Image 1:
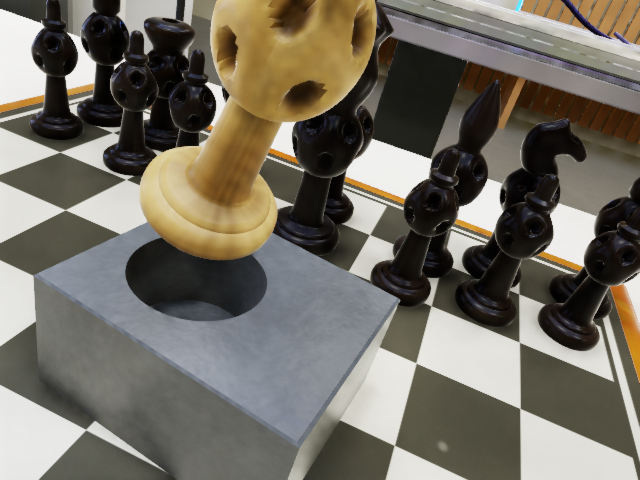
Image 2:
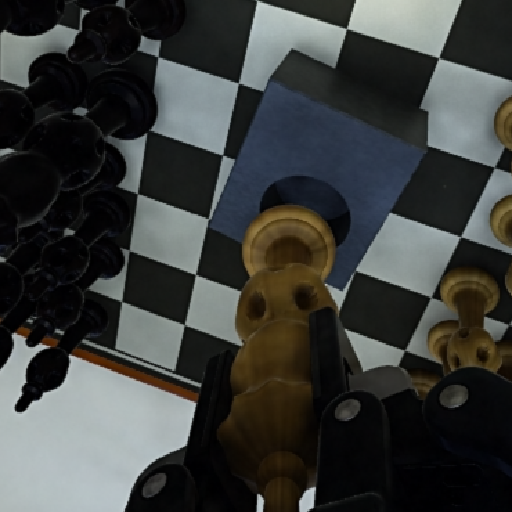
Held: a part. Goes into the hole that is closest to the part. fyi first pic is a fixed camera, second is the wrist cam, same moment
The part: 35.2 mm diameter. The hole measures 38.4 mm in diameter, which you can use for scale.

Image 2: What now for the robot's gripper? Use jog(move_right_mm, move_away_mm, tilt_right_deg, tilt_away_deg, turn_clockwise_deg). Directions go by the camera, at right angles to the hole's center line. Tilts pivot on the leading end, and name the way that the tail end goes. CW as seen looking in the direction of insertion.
jog(1.5, -1.4, -8, 16, 0)
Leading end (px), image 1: (207, 208)
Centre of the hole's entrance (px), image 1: (199, 273)
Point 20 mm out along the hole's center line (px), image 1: (209, 212)
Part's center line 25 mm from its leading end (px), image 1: (239, 136)
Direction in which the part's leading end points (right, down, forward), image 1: [-0.44, 0.61, 0.66]
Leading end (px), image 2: (288, 246)
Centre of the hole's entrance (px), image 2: (304, 216)
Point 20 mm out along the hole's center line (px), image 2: (293, 245)
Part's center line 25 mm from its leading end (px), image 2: (288, 277)
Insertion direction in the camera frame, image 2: [0.22, -0.40, 0.89]
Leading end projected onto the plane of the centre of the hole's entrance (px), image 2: (300, 217)
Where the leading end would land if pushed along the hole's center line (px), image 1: (197, 268)
